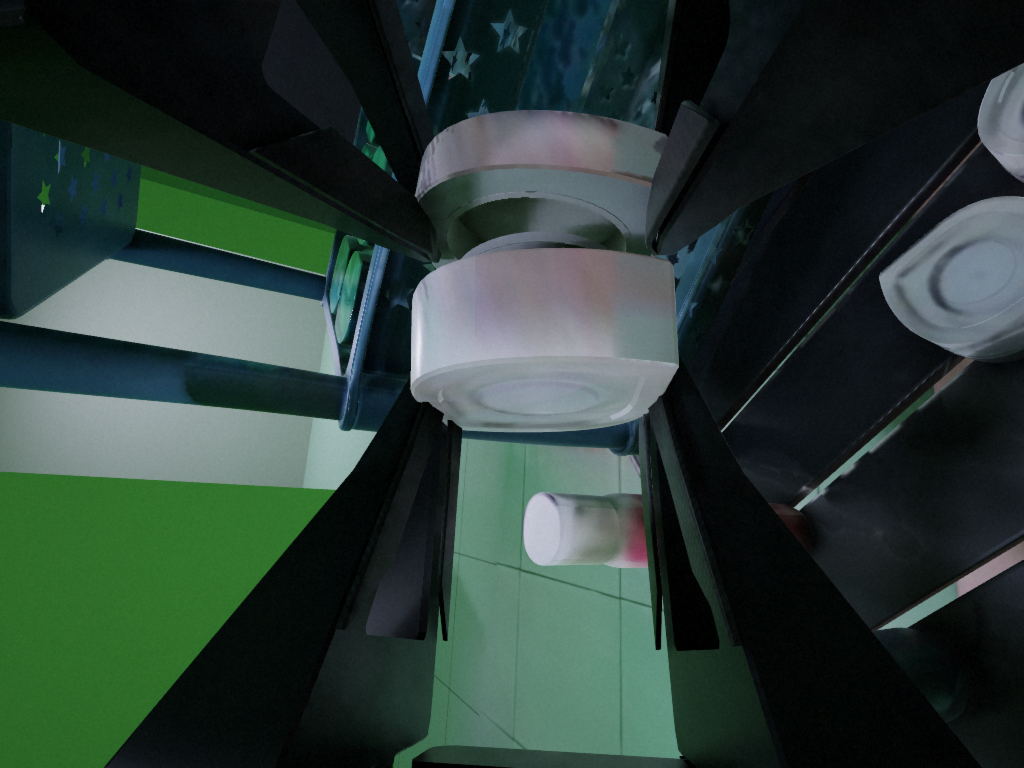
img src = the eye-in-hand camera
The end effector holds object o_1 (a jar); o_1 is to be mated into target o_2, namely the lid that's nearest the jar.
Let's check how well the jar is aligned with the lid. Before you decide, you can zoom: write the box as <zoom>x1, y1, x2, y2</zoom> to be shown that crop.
<zoom>400, 170, 710, 480</zoom>
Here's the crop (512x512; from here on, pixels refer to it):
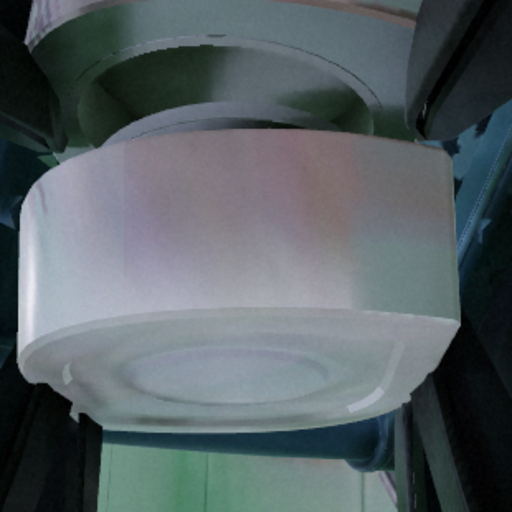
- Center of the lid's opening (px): (223, 134)
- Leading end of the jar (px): (226, 180)
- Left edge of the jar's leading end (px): (90, 181)
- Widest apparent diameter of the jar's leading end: 274 px
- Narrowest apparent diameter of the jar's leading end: 137 px
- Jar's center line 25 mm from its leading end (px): (229, 363)
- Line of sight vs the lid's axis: 62°
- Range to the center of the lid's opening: 11.2 cm
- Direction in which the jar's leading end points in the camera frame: [0.00, -0.96, 0.30]
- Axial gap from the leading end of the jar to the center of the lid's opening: 5.3 mm
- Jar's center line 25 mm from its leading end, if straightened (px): (211, 365)
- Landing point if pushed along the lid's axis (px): (229, 143)
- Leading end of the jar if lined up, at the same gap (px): (220, 172)
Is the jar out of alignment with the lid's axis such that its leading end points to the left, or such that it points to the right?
Left
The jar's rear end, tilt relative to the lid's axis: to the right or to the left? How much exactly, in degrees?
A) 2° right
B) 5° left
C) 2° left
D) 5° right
D
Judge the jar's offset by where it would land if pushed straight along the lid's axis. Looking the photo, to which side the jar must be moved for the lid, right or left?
Left
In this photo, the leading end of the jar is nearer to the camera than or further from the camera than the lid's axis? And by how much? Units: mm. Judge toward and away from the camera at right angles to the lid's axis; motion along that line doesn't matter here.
Further, 2.4 mm
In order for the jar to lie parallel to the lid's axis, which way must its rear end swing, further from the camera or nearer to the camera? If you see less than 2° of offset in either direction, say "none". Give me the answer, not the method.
Further
